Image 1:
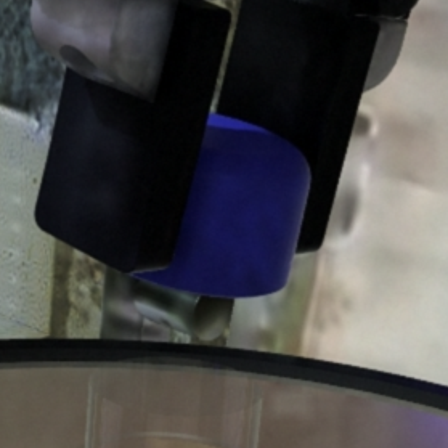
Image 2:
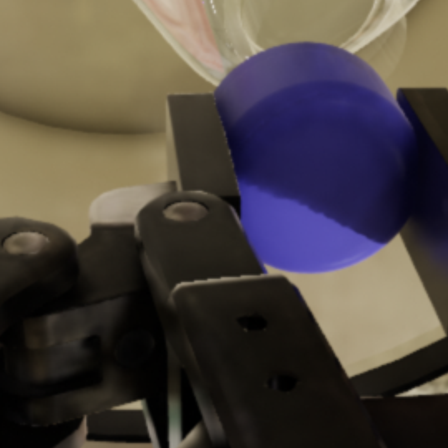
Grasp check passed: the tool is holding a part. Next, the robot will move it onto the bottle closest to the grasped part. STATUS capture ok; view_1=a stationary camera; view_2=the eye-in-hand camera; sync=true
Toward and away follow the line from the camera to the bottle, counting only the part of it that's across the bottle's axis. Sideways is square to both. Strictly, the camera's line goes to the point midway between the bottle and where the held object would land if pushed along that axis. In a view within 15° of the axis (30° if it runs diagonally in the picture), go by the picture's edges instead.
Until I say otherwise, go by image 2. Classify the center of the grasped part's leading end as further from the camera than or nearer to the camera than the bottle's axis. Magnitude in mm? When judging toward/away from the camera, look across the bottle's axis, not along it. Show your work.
Image 2: leading end at (297, 135), bottle at (331, 42)
Image 1: leading end at (186, 258), bottle at (176, 385)
Let g be the gap along the axis, d the offset away from image 2's camera, and s the offset to the right in image 2
s ≈ -11.1 mm
In image 2 it looks 10.5 mm out along the axis: 0.51 g + 0.86 d + 0.05 s = 10.5
In image 1 it looks 19.2 mm out along the axis: 0.94 g + 0.09 d - 0.32 s = 19.2
Solving: g = 16.3 mm, d = 3.2 mm
=> further, 3.2 mm
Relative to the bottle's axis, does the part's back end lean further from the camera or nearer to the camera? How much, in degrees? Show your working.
If it were straight, the part would be seen about 34° from end-on
It's seen about 26° from end-on
Its back end leans 34 - 26 = 8° nearer to the camera, so its leading end points further from the camera
=> nearer, 8°
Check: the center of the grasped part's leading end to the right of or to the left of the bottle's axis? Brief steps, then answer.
Leading end at (297, 135), bottle at (331, 42)
Gap along the axis ≈ 16.3 mm
Pushed straight on, it lands at (277, 85)
Its miss has a component of 67.1 px to the left
Scale that way ≈ 6.05 px/mm
Offset = 67.1 / 6.05 = 11.1 mm
=> left
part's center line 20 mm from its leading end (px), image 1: (215, 132)
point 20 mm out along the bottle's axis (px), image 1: (187, 253)
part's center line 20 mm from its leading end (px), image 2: (322, 192)
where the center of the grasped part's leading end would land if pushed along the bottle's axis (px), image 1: (178, 360)
